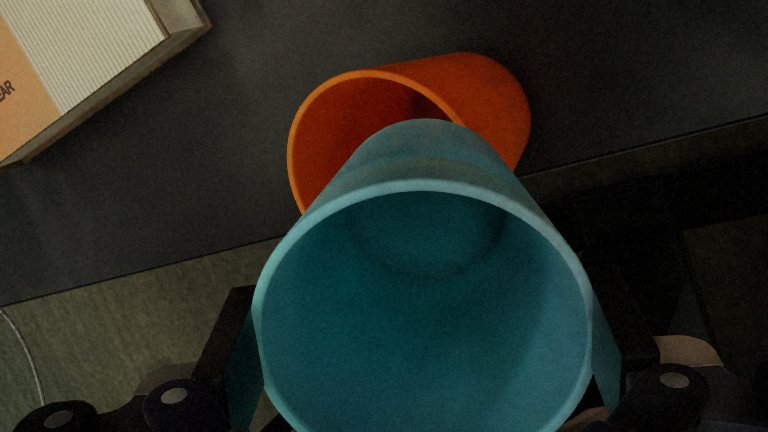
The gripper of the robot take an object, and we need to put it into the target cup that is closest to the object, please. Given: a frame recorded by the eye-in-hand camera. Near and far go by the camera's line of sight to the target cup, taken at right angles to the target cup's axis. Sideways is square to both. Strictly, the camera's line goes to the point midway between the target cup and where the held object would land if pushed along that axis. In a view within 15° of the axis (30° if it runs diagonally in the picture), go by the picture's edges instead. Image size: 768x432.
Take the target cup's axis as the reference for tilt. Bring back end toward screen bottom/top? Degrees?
Toward screen top, 16°
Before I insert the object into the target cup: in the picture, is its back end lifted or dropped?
Dropped
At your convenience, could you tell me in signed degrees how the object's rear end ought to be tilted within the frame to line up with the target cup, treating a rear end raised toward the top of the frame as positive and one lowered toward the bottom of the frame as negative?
+16°
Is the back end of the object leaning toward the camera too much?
Yes
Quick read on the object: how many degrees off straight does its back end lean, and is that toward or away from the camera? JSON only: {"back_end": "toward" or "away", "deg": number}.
{"back_end": "toward", "deg": 19}
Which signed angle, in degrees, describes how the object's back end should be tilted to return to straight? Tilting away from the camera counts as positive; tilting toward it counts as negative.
+19°
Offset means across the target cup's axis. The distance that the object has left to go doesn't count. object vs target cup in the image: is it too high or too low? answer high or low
low
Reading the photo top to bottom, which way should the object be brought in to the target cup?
Toward the top
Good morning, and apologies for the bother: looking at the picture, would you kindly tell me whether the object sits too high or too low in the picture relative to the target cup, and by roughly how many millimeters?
Too low, by 14.3 mm
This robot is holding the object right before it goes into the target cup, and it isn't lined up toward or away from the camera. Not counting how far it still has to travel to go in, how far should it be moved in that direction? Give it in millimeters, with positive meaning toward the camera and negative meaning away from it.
-20.3 mm
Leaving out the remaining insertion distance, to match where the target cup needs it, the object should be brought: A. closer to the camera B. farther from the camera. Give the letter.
B
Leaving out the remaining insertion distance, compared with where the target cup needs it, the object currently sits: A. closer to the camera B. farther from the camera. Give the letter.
A
